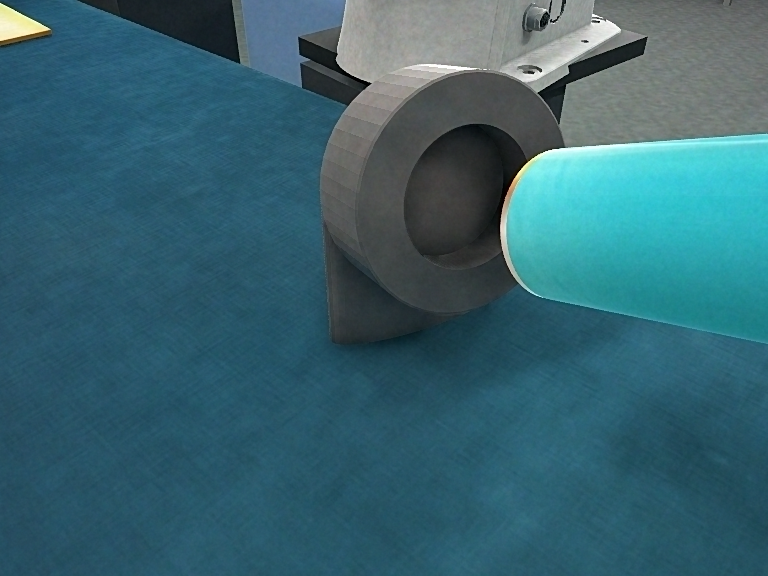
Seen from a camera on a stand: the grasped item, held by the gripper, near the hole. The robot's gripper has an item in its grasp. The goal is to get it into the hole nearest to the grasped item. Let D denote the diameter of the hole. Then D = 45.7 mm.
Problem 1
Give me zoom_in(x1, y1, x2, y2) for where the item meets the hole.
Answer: zoom_in(328, 0, 768, 440)
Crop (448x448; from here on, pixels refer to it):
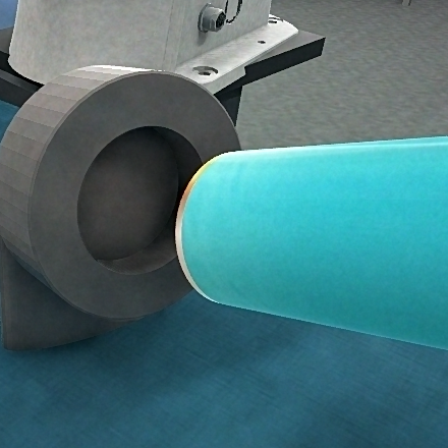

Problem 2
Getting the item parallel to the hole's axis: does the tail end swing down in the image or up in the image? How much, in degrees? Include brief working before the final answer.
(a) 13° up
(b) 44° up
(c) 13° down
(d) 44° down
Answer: Leading end at (233, 228)
30 mm back along its center line: (324, 234)
If it were straight, that would be at (314, 260)
The difference has a component of 27.9 px up in the image
At about 4.31 px/mm, that's 27.9 / 4.31 = 6.5 mm
Its tail end leans asin(6.5 / 30) = 13° that way, so its leading end points down in the image
=> c

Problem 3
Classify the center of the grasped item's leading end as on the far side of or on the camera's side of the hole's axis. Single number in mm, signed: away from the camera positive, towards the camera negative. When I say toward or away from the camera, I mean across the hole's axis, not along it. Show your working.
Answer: Leading end at (233, 228), hole at (144, 203)
Gap along the axis ≈ 28.5 mm
Pushed straight in, it lands at (174, 205)
Its miss has a component of 28.6 px away from the camera
Scale that way ≈ 2.64 px/mm
Offset = 28.6 / 2.64 = 10.8 mm
=> 10.8

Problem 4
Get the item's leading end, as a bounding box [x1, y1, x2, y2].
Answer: [173, 151, 287, 303]

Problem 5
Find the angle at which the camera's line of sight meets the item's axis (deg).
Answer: 44

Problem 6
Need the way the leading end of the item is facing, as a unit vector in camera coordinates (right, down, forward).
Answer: [-0.49, -0.13, 0.86]
